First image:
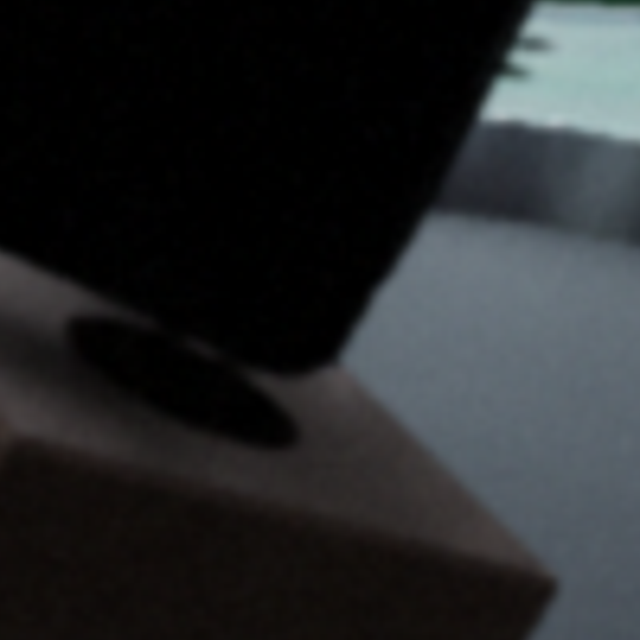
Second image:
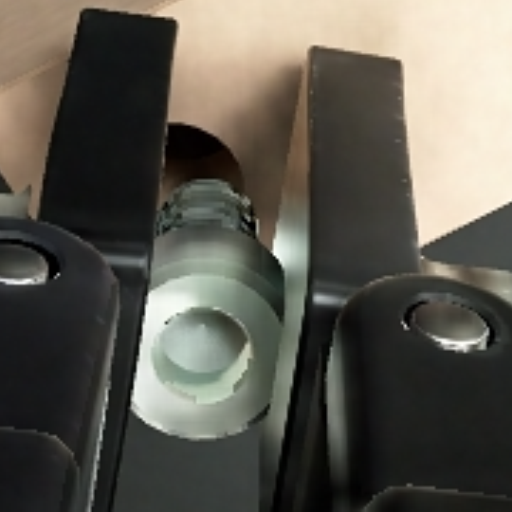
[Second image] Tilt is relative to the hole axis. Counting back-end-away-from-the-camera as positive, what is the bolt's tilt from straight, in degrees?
-11 degrees

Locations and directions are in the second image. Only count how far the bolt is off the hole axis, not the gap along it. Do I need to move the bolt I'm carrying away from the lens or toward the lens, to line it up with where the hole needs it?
I need to move it toward the lens.

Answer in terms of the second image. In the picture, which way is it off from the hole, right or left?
right

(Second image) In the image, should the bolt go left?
Yes

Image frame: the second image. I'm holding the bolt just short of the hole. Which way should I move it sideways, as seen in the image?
Left.
